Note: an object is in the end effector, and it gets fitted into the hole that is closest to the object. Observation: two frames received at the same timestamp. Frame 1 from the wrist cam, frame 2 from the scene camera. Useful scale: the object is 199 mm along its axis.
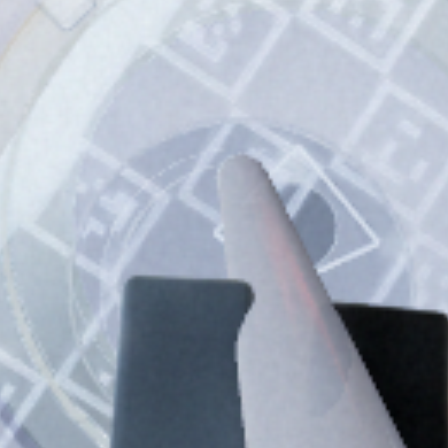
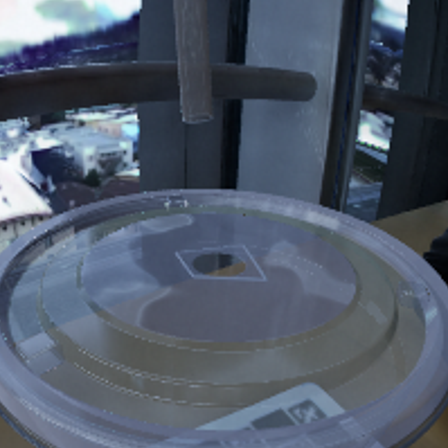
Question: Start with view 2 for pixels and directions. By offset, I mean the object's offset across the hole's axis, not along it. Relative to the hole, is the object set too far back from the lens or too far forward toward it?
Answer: Too far back from the lens, 6 mm.

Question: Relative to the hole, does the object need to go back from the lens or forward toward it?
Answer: Forward toward the lens, 6 mm.

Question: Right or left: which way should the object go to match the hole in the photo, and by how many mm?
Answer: Right, 7 mm

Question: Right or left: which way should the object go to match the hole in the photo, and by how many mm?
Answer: Right, 7 mm

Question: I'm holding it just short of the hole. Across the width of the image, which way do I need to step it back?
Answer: To the right.

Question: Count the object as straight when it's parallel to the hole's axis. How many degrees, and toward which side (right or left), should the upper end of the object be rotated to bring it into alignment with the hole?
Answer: 5.0° to the right

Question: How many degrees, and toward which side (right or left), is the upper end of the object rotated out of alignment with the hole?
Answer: 5.0° to the left

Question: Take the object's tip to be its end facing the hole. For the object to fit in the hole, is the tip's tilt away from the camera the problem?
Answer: Yes

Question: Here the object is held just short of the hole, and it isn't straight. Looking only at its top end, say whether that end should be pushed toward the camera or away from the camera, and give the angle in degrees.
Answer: Away from the camera, 8.4°
